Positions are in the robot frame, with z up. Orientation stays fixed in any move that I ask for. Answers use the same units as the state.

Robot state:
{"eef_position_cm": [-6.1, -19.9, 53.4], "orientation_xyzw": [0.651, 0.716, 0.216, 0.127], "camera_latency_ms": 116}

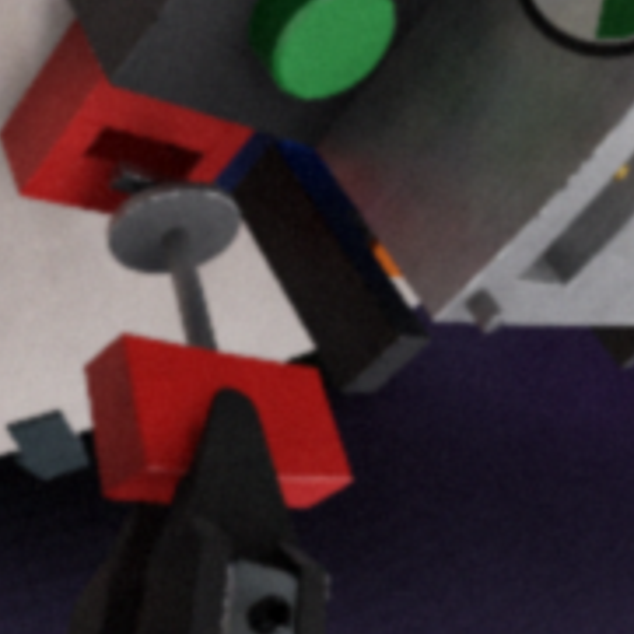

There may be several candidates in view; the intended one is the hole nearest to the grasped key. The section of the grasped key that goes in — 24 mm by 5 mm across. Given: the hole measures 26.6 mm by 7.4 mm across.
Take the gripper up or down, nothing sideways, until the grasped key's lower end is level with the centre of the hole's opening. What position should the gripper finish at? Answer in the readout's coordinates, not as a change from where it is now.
[-6.1, -19.9, 52.9]
